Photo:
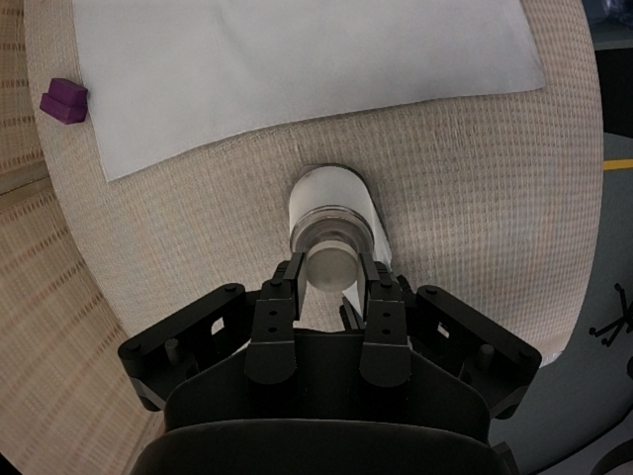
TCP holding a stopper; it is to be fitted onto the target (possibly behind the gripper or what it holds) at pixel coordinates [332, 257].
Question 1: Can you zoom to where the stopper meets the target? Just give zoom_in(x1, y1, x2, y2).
zoom_in(280, 210, 380, 310)
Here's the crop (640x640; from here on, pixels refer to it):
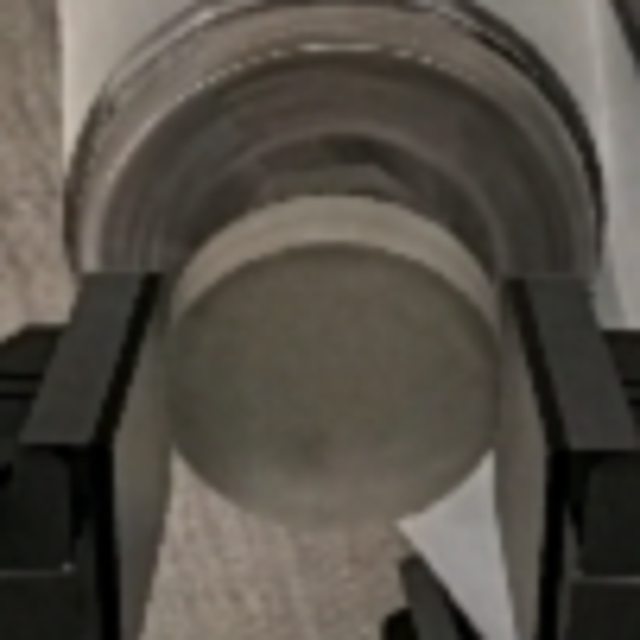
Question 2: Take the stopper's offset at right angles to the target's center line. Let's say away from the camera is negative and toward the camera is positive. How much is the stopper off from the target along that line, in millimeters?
+1.8 mm
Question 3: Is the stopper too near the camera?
Yes
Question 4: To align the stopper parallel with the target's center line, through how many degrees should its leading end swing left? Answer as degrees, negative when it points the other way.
1
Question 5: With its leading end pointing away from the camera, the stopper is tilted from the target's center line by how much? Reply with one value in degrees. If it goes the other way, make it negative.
-3
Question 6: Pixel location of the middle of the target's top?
x=337, y=303
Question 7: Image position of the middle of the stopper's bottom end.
x=333, y=345
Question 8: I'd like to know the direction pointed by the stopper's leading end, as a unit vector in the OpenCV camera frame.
[0.05, -0.45, 0.89]
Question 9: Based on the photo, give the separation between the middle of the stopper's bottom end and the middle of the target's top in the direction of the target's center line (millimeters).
11.6
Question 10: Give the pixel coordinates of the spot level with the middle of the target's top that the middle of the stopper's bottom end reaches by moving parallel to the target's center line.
x=332, y=286
